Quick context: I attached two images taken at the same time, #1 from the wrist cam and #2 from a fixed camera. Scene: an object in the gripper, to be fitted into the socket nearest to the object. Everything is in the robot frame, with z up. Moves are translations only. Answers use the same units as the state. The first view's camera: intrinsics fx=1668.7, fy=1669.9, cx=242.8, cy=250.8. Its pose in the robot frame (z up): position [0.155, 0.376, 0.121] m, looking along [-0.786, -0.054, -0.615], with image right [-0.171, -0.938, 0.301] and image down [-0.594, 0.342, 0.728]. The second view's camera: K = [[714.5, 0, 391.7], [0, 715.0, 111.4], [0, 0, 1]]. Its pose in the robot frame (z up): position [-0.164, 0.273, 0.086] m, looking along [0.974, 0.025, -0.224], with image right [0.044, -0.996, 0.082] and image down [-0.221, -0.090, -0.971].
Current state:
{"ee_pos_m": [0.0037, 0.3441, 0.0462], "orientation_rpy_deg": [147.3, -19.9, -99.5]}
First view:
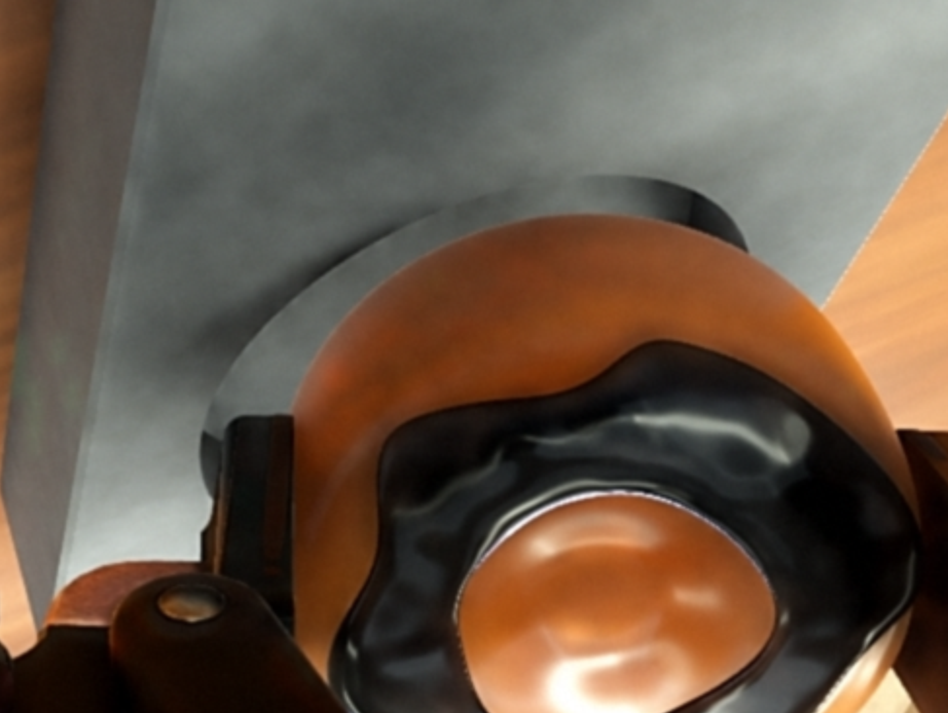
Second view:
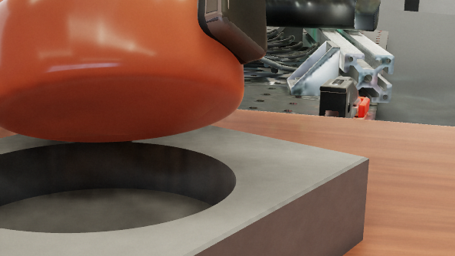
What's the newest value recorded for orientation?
[147.3, -19.9, -99.5]
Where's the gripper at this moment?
[0.0037, 0.3441, 0.0462]
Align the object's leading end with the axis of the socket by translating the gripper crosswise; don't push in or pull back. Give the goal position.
[-0.0014, 0.3477, 0.0462]
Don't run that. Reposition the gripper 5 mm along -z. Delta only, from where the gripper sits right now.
[0.0000, 0.0000, -0.0050]
